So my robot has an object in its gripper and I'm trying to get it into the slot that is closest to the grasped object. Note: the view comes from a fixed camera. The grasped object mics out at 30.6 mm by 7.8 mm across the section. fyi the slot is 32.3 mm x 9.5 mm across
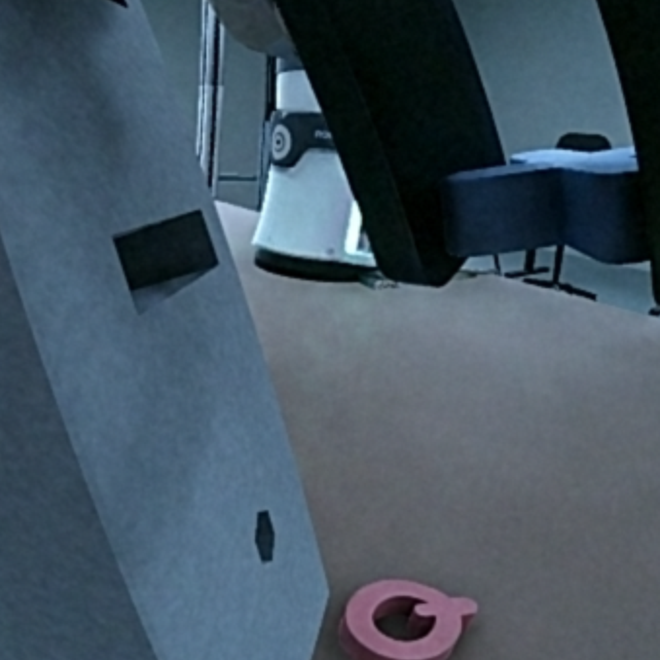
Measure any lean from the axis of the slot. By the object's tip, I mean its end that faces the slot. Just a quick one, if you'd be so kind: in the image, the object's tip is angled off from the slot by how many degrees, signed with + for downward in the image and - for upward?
-11°
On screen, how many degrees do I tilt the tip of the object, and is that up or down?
11°, down
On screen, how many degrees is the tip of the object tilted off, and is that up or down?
11°, up
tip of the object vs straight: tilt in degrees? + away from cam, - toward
-7°
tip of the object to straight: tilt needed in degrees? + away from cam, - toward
+7°
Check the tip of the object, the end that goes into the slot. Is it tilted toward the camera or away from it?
Toward the camera
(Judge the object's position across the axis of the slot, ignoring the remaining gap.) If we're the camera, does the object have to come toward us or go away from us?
away from us
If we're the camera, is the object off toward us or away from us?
toward us
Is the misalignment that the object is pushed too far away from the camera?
No
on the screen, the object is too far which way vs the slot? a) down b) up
a
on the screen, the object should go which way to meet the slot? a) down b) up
b
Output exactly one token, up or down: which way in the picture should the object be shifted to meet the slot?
up
